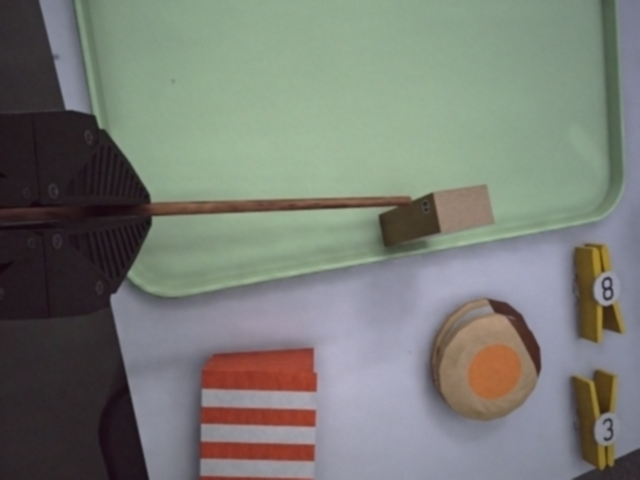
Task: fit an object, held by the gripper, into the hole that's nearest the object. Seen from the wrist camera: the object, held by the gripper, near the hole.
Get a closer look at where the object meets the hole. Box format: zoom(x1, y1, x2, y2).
zoom(340, 160, 450, 270)
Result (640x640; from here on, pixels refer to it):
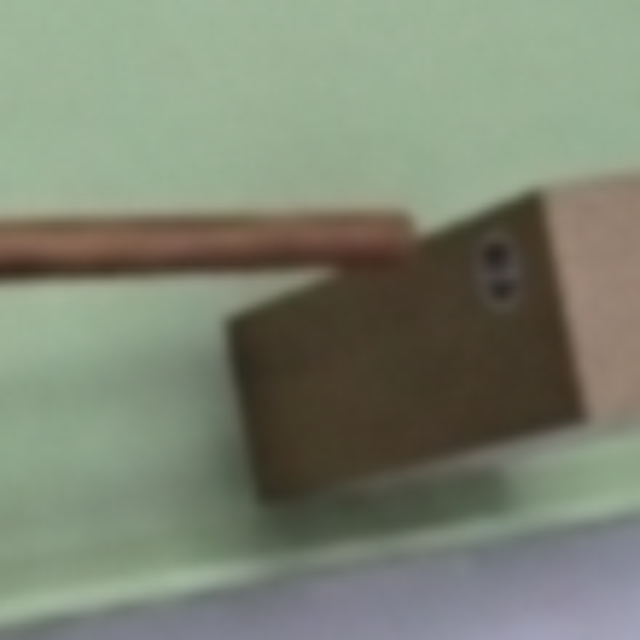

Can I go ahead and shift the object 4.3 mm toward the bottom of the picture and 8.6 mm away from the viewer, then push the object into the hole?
Not yet. Swing the object's tail end 6 degrees toward the bottom of the picture, pivoting on its leading end. Then make that move, and push it straight in.

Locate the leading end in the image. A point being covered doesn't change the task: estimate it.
[407, 237]

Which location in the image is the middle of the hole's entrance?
[498, 271]

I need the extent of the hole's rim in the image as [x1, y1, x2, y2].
[481, 239, 516, 303]

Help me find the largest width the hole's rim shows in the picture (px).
65 px

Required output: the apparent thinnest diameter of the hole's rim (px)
34 px

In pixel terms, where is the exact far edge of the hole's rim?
[482, 273]

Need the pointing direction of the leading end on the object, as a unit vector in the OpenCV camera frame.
[0.95, -0.06, 0.32]

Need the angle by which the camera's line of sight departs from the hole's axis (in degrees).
60 degrees

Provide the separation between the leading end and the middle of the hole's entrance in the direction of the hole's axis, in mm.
13.7 mm

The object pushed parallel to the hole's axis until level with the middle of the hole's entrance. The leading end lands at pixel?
[541, 218]
